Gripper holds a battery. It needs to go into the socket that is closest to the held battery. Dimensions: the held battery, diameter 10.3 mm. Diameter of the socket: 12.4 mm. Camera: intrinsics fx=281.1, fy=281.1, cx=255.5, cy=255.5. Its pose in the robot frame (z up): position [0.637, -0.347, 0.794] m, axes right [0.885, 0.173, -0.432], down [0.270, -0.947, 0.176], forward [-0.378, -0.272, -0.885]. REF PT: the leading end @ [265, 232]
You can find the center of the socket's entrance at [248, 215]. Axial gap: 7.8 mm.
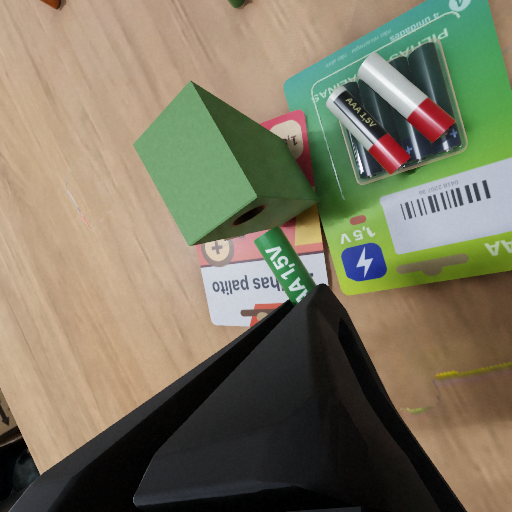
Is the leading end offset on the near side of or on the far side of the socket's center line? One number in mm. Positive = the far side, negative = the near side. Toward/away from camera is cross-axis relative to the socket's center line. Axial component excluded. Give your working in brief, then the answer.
Leading end at [265, 232], socket at [248, 215]
Gap along the axis ≈ 7.8 mm
Pushed straight in, it lands at [254, 212]
Its miss has a component of 0.2 px to the far side
Scale that way ≈ 0.6 px/mm
Offset = 0.2 / 0.6 = 0.3 mm
=> 0.3
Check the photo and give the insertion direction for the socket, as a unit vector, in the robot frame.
[-0.70, 0.72, 0.00]
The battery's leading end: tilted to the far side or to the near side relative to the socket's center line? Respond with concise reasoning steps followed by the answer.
If it were straight, the battery would be seen about 83° from end-on
It's seen about 88° from end-on
Its tail end leans 88 - 83 = 5° to the far side, so its leading end points to the near side
=> Near side
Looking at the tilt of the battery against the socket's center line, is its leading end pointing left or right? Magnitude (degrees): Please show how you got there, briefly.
Leading end at [265, 232]
20 mm back along its center line: [297, 283]
If it were straight, that would be at [295, 284]
The difference has a component of 2.5 px right
At about 3.0 px/mm, that's 2.5 / 3.0 = 0.8 mm
Its tail end leans asin(0.8 / 20) = 2° that way, so its leading end points left
=> Left, 2 deg
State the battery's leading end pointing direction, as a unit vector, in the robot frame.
[-0.70, 0.71, 0.09]
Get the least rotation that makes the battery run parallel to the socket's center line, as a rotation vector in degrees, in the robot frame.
[-4, -4, 0]
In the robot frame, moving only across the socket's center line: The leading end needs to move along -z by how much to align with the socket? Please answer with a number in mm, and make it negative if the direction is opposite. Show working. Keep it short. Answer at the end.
Move right ≈ -2.1 mm, along [0.66, 0.63, -0.41]
Move to the far side ≈ -0.4 mm, along [-0.29, -0.28, -0.91]
z: -2.1 × -0.41 + -0.4 × -0.91 = 1.2 mm
=> -1.2
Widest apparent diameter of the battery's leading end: 31 px
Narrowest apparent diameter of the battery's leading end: 1 px
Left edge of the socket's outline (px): [232, 225]
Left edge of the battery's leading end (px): [252, 241]
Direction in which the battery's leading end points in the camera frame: [-0.53, -0.85, -0.01]
